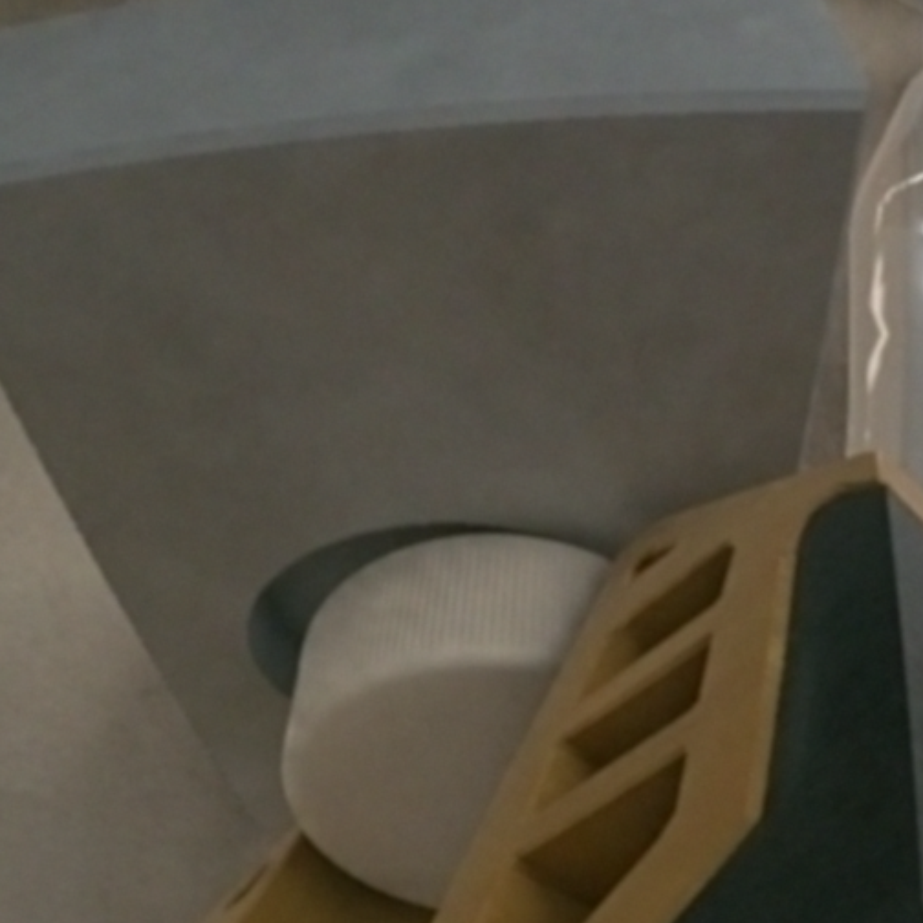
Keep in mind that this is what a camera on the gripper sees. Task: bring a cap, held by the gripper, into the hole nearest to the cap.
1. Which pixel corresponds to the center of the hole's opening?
[445, 645]

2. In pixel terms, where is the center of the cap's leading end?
[500, 688]

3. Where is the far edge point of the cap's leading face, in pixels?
[498, 809]

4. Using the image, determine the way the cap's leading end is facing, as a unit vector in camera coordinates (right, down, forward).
[-0.01, -0.63, 0.77]

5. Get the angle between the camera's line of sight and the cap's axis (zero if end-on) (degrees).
47

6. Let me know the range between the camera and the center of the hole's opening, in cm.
10.6 cm

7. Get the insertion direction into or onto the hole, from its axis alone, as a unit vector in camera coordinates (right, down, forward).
[-0.09, -0.80, 0.60]

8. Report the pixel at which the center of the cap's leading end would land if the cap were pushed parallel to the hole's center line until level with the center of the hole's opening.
[498, 647]

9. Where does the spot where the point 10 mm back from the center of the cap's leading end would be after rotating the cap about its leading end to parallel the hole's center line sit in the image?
[505, 788]

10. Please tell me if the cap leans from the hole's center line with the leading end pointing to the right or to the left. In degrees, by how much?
5° right

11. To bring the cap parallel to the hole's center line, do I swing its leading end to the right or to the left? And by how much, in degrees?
5° left

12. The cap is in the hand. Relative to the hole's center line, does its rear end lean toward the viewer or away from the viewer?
Toward

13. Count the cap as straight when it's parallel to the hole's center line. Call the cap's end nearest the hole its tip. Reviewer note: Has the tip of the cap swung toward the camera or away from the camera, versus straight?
The tip has swung 13° away from the camera.

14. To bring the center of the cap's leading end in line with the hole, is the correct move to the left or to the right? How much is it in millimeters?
4.8 mm left

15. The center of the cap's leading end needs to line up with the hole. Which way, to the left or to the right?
Left
